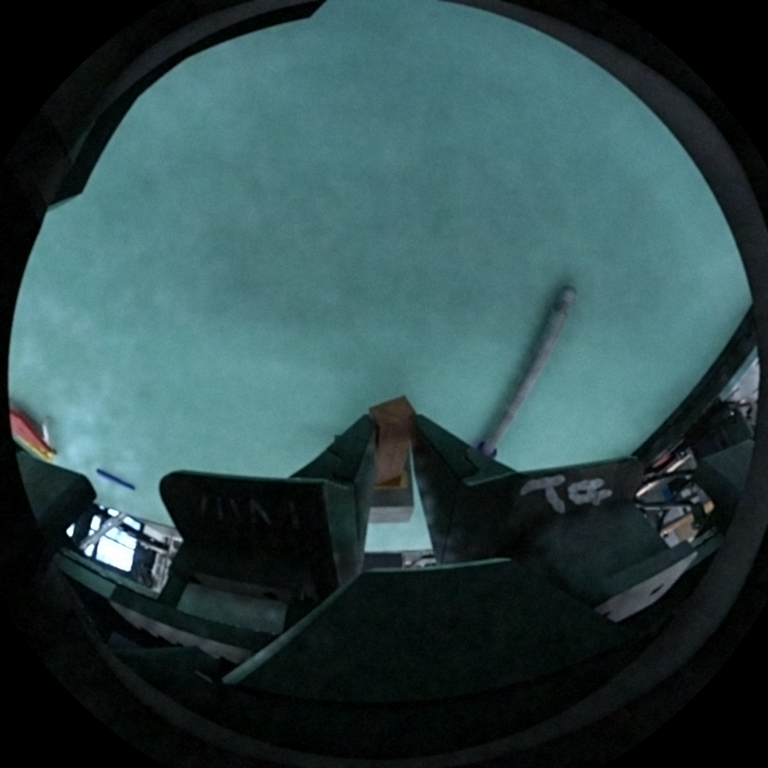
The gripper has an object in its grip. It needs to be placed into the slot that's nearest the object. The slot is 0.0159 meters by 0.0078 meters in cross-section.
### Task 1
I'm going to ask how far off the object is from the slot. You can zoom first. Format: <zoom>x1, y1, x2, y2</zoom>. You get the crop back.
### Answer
<zoom>350, 410, 450, 510</zoom>
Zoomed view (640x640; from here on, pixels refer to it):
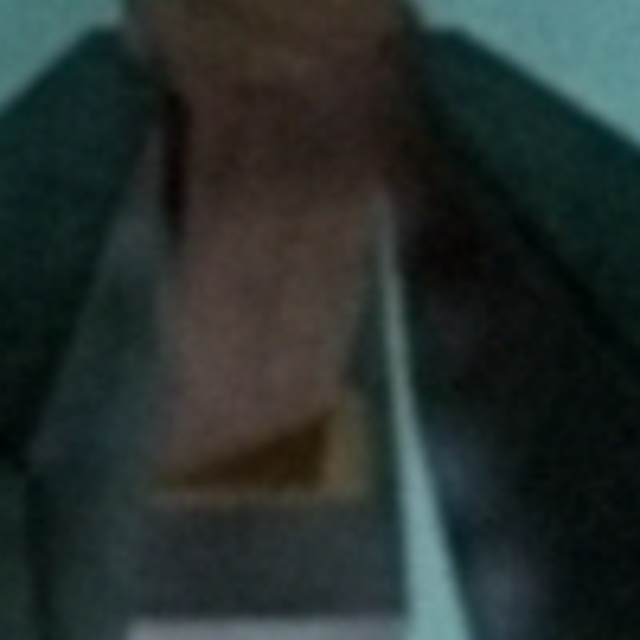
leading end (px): (242, 427)
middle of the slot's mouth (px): (240, 445)
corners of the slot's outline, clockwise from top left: (137, 401), (339, 398), (345, 489), (137, 492)
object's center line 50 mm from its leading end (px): (269, 43)
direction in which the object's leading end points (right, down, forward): [-0.02, 0.67, 0.74]
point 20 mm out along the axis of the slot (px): (249, 329)
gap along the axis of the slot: 4.3 mm
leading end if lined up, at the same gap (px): (242, 422)
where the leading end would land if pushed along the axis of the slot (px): (240, 450)
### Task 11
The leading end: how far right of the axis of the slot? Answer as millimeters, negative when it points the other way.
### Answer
0.0
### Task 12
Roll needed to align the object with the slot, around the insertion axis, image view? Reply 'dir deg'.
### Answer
cw 24
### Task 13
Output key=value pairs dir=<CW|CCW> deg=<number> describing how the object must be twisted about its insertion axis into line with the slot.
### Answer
dir=CW deg=24
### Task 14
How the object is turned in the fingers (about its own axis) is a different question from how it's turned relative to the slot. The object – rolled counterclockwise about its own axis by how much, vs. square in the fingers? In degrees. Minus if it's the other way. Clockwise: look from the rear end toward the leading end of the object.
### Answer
24
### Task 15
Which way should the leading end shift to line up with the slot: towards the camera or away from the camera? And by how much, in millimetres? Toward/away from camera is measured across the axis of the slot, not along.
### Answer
away, 0.4 mm
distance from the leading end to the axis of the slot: 0.4 mm
